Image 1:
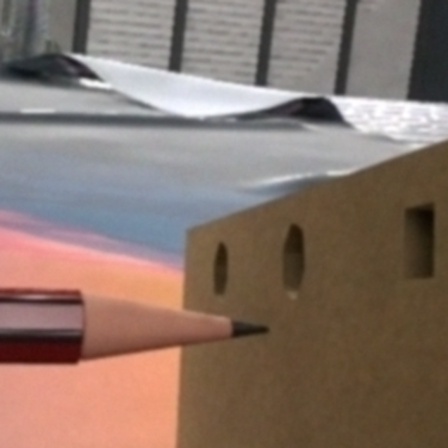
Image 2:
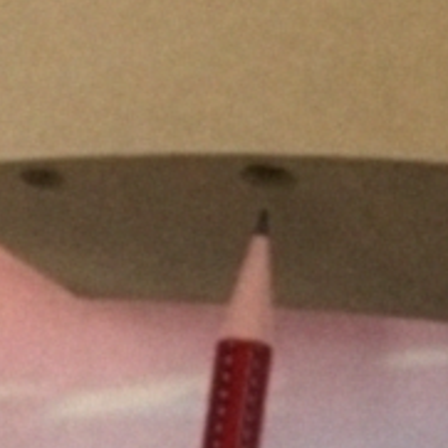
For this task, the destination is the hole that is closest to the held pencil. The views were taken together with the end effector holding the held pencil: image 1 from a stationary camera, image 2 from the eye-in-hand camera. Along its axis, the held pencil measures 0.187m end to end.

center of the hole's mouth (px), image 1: [293, 260]
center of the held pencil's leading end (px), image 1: [268, 329]
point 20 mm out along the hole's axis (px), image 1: [93, 250]
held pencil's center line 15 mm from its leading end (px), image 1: [120, 327]
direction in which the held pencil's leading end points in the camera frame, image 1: [0.95, 0.06, 0.31]
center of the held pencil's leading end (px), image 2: [264, 210]
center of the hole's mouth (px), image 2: [268, 177]
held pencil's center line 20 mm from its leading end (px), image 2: [244, 352]
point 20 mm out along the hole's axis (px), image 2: [245, 325]
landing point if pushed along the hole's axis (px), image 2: [266, 198]
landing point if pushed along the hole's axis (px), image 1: [285, 330]
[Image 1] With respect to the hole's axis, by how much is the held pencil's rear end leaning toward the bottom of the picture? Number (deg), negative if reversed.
1
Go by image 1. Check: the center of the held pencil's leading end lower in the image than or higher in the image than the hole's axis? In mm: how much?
7.1 mm lower
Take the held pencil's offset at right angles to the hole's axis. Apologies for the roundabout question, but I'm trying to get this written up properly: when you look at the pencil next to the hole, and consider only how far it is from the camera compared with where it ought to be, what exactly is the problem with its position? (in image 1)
It's too far from the camera
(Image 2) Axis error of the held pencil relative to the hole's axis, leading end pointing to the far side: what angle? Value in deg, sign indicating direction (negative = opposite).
-1
